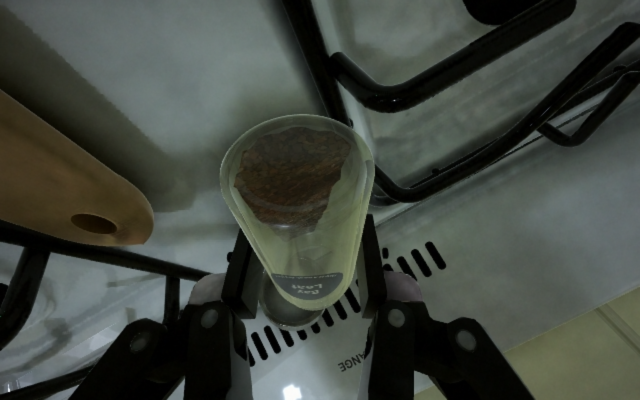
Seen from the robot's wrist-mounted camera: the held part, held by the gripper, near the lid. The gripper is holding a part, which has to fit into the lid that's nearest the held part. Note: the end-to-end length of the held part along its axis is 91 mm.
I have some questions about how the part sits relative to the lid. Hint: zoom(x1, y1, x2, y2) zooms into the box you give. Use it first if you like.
zoom(210, 100, 450, 340)
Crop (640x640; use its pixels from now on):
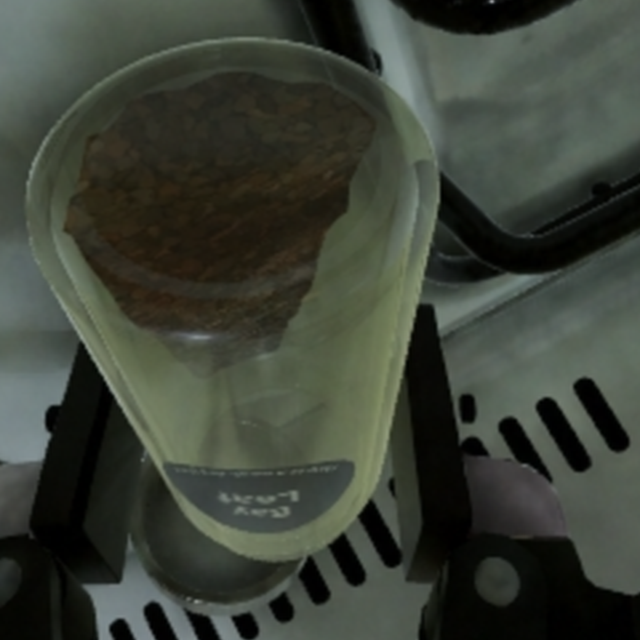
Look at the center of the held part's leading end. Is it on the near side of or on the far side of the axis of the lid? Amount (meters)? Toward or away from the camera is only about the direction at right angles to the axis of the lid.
0.0016 m to the far side
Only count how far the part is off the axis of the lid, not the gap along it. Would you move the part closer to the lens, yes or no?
Yes
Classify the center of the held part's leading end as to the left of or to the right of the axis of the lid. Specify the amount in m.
0.0117 m right
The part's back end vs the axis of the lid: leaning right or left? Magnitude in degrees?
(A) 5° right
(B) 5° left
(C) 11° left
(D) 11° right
B
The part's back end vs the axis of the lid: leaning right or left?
left
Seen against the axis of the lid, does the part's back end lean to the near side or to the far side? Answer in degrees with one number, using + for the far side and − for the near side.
-1
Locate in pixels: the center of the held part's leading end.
(277, 465)
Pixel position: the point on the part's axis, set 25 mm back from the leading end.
(270, 418)
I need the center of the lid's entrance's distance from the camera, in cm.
16.3 cm
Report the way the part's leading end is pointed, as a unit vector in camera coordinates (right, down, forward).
[0.04, 0.58, 0.81]
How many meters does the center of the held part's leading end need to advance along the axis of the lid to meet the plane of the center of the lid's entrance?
0.0170 m
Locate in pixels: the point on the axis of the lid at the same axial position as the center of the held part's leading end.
(221, 474)
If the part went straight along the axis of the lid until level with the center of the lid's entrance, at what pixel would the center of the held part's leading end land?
(275, 492)
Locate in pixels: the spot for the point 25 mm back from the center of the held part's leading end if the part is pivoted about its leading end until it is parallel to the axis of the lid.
(282, 416)
